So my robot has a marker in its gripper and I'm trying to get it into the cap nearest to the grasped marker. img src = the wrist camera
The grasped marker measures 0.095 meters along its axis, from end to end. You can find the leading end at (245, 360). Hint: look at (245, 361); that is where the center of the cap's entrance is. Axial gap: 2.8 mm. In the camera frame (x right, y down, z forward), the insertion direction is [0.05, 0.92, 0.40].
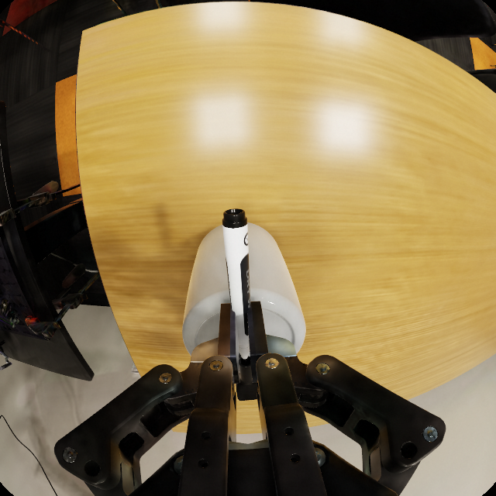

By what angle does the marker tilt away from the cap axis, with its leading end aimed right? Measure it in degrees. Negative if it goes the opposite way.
-1
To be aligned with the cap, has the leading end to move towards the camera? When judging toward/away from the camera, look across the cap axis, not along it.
No
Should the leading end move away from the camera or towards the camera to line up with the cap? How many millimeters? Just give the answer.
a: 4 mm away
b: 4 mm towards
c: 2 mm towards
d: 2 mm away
d
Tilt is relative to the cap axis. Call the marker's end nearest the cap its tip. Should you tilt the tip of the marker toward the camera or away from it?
toward
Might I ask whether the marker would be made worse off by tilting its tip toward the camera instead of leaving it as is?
No
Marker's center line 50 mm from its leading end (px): (240, 300)
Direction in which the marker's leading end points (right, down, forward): [0.04, 0.90, 0.44]
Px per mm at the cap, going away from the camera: 1.2
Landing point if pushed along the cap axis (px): (245, 363)
